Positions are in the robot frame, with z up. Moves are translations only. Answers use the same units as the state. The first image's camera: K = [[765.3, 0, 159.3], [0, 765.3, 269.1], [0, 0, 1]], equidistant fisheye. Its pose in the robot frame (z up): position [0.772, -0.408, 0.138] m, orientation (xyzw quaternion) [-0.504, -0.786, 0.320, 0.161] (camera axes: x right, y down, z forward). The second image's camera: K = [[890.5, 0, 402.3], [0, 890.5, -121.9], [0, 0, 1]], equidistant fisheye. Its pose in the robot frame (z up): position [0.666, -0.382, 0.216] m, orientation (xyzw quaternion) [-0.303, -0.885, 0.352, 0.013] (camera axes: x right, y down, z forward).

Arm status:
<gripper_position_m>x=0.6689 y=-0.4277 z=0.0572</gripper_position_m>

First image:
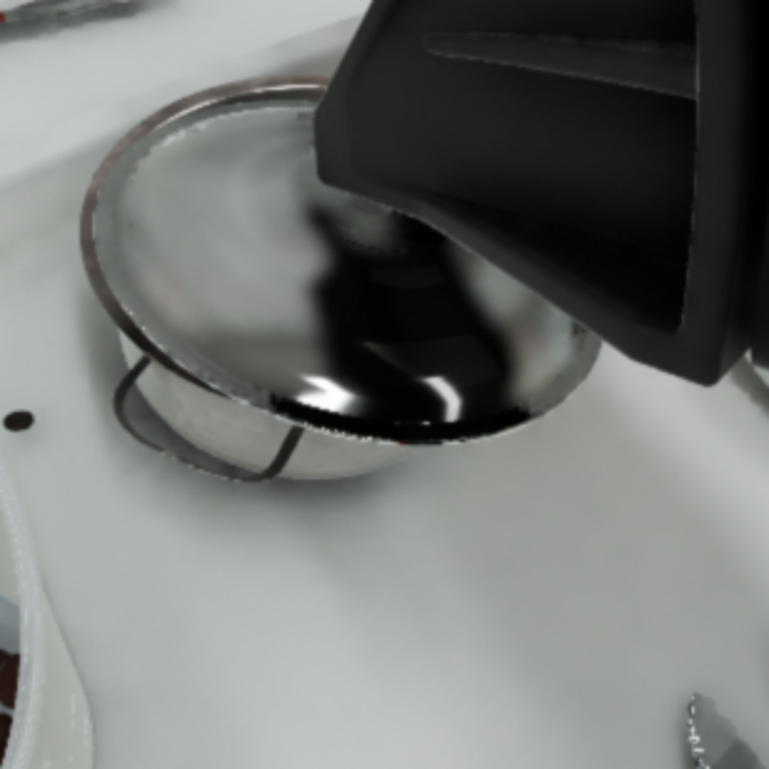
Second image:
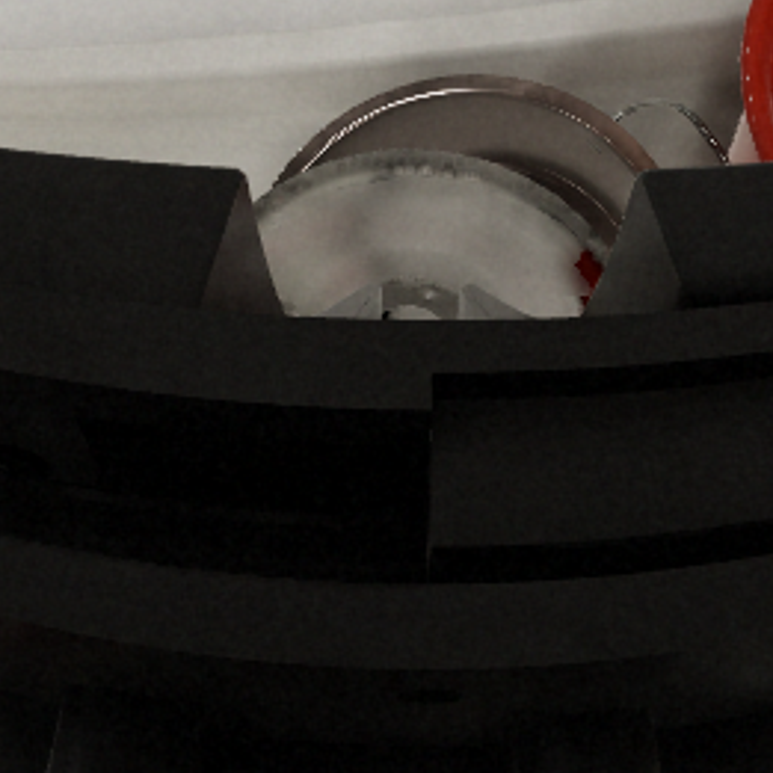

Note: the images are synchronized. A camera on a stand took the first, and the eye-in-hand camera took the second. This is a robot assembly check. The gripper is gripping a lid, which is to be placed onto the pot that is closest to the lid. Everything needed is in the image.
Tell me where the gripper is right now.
x=0.6689 y=-0.4277 z=0.0572
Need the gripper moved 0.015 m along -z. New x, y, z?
x=0.6689 y=-0.4277 z=0.0422
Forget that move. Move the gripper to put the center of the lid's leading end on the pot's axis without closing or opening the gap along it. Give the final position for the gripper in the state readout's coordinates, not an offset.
x=0.6508 y=-0.4403 z=0.0572
